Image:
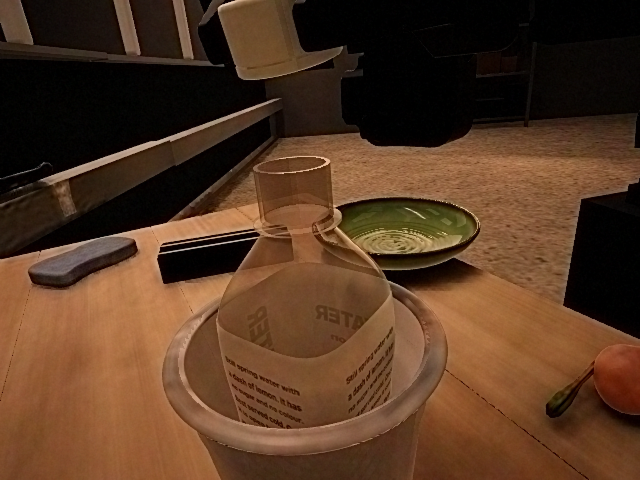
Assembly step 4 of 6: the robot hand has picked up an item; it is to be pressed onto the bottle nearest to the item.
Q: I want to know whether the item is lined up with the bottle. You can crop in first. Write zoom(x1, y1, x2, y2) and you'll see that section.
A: zoom(190, 20, 450, 280)
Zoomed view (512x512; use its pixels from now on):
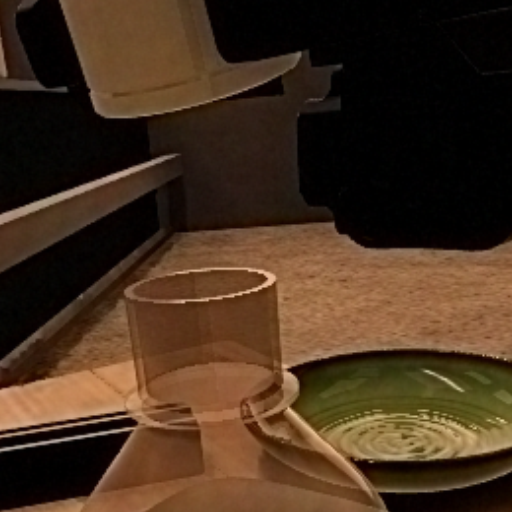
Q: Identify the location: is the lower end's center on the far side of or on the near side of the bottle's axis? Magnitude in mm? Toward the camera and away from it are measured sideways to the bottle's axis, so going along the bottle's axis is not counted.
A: far side, 3.6 mm
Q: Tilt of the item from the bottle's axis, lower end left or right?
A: right
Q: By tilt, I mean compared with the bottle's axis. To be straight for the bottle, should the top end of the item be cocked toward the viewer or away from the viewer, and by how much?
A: Away from the viewer, 11°
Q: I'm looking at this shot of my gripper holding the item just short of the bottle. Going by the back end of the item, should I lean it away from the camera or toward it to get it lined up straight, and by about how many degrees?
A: Away from the camera, 11°
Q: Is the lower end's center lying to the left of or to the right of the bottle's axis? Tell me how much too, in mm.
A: right, 2.8 mm
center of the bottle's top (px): [200, 283]
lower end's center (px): [197, 84]
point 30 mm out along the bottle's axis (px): [178, 83]
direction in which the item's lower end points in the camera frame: [0.23, 0.81, 0.54]
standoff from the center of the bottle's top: 29.7 mm
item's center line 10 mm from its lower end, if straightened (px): [190, 11]
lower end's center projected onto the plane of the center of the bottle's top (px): [216, 277]
